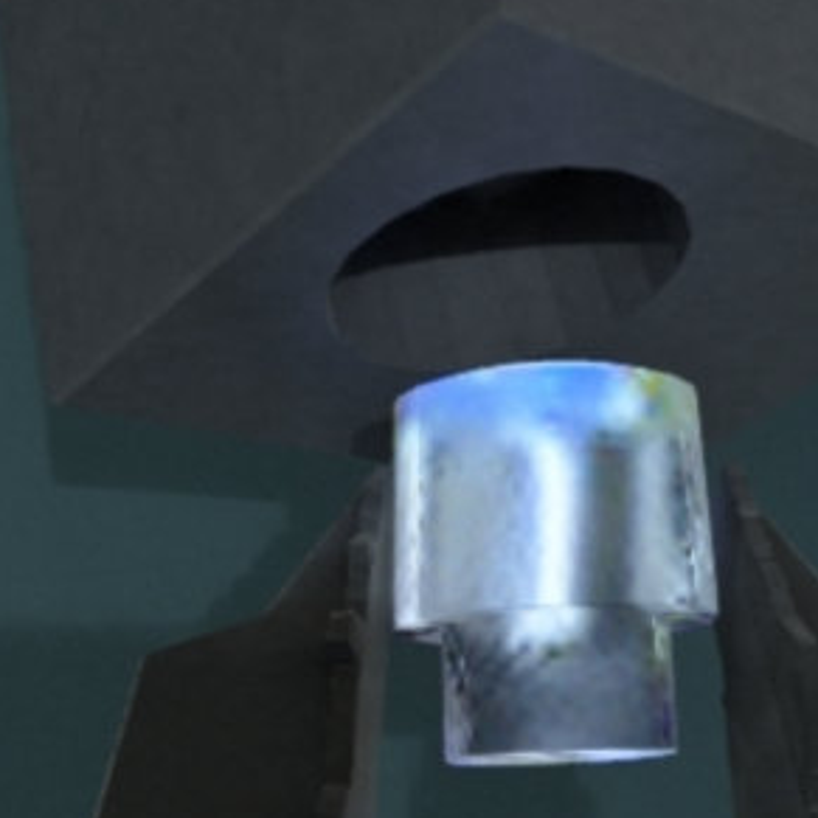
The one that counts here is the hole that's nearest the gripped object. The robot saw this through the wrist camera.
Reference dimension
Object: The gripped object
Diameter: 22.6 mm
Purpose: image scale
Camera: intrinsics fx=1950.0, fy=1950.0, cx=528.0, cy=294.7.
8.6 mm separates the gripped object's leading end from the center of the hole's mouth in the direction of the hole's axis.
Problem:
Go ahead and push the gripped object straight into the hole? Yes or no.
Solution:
No. Tilt the gripped object's rear end 12 degrees to the right and 12 degrees toward the viewer, pivoting on its leading end. Move the gripped object 2.2 mm toward the viewer. Then guide it straight in.

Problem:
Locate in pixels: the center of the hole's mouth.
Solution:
(510, 276)

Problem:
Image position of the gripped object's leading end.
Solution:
(544, 389)

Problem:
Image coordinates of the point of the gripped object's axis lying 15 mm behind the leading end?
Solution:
(554, 596)

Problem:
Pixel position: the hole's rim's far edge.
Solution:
(533, 358)

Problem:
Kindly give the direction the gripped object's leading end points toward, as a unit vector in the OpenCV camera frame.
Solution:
[-0.05, -0.96, 0.28]

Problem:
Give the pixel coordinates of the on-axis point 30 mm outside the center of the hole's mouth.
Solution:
(615, 655)

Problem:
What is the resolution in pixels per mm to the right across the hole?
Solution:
13.5

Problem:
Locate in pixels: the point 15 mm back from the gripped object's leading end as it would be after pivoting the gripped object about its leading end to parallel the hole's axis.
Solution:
(596, 578)

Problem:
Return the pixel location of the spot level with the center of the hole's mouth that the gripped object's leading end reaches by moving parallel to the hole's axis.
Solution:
(516, 289)

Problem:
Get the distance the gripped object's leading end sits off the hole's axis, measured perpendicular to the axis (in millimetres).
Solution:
2.2
